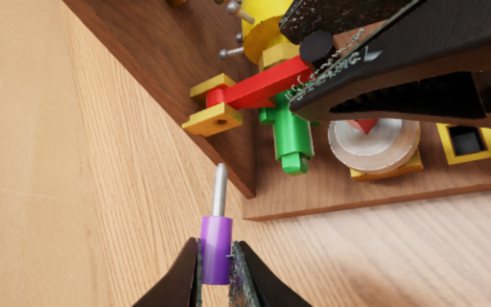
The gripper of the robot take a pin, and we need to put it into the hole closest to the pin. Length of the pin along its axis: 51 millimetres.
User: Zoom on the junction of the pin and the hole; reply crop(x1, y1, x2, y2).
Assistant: crop(130, 80, 290, 240)
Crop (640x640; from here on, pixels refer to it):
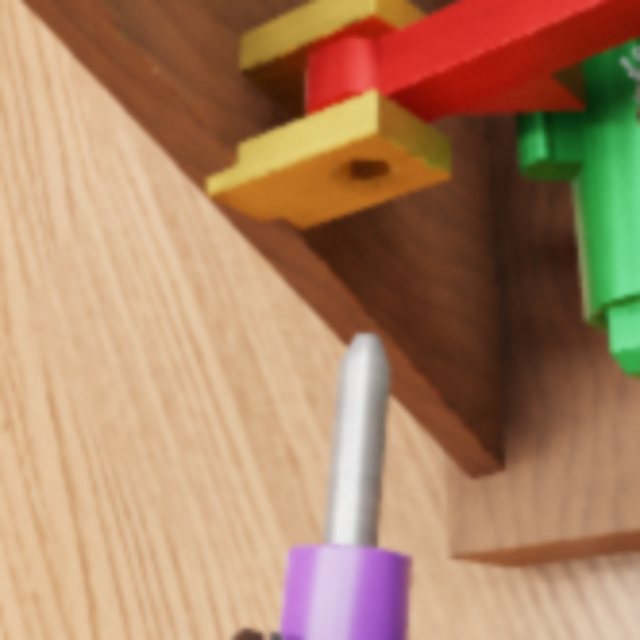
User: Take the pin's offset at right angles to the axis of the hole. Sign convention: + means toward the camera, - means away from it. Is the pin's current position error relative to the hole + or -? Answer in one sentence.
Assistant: The error is +.
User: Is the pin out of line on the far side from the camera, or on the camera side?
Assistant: On the camera side, 6 mm.
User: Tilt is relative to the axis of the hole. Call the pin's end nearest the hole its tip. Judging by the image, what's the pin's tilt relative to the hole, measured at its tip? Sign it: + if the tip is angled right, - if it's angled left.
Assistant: 5.6°
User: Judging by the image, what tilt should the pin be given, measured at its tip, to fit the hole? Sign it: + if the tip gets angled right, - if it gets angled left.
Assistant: -5.6°
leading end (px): (367, 336)
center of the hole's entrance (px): (364, 174)
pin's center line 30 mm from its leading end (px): (345, 601)
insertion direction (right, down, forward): [-0.05, -0.93, 0.36]
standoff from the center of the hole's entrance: 24 mm
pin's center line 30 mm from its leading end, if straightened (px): (373, 602)
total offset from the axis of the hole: 6 mm
